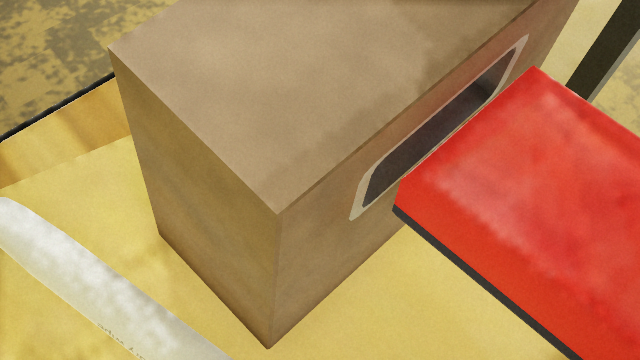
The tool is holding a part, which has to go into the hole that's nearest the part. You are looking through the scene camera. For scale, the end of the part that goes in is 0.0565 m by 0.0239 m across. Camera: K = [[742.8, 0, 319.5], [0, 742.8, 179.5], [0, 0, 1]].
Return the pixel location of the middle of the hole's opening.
[439, 127]
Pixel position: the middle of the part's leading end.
[461, 136]
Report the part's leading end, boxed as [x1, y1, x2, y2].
[392, 64, 527, 211]
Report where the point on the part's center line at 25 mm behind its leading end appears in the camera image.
[534, 190]
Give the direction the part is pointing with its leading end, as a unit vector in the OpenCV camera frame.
[-0.72, -0.61, 0.33]
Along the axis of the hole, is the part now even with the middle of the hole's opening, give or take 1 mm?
No
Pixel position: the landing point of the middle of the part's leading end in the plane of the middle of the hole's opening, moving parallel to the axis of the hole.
[446, 123]
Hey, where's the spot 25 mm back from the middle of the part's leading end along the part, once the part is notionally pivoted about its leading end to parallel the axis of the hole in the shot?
[530, 195]
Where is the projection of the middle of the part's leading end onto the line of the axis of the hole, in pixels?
[455, 140]
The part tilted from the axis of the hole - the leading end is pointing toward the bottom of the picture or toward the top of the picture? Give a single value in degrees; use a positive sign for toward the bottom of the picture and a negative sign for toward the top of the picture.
+3.6
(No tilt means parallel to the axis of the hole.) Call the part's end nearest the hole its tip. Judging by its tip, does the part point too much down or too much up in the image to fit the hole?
down
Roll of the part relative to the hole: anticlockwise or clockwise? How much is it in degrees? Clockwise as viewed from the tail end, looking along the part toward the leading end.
3.4° clockwise
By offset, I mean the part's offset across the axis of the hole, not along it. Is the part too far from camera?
Yes
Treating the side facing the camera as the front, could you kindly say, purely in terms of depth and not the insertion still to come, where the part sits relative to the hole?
Behind it
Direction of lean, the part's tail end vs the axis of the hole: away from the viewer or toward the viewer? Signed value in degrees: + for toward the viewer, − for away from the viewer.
+2.7
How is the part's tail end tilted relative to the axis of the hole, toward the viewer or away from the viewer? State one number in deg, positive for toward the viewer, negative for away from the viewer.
+2.7
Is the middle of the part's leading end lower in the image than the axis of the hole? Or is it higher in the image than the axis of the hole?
Higher
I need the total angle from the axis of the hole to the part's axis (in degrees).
4.5
